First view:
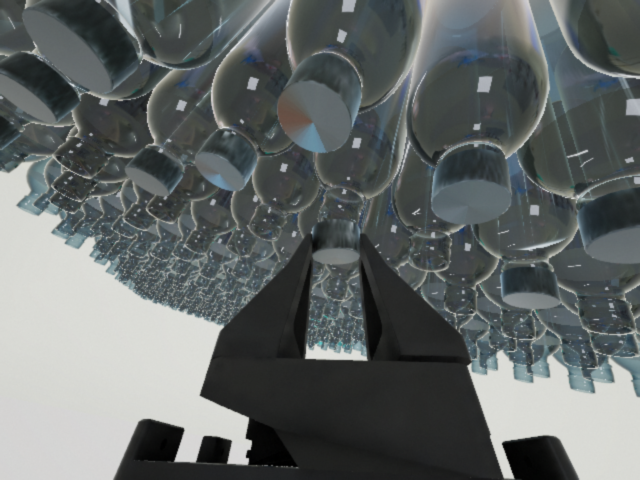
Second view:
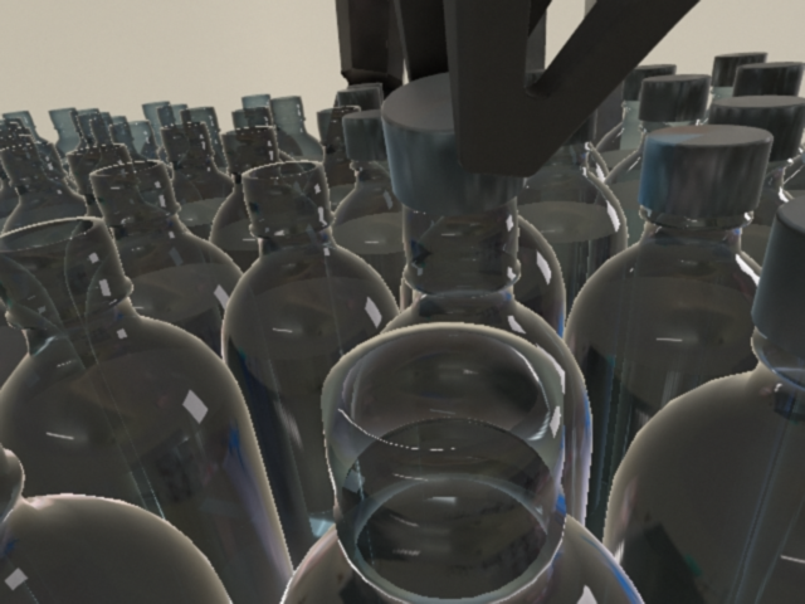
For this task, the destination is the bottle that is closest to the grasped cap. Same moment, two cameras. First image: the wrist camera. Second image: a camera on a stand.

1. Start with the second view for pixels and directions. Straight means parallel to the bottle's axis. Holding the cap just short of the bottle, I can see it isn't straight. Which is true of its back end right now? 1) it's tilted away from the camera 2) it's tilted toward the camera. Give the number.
2
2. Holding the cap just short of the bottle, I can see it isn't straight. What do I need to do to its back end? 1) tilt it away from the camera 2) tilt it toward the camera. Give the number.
1
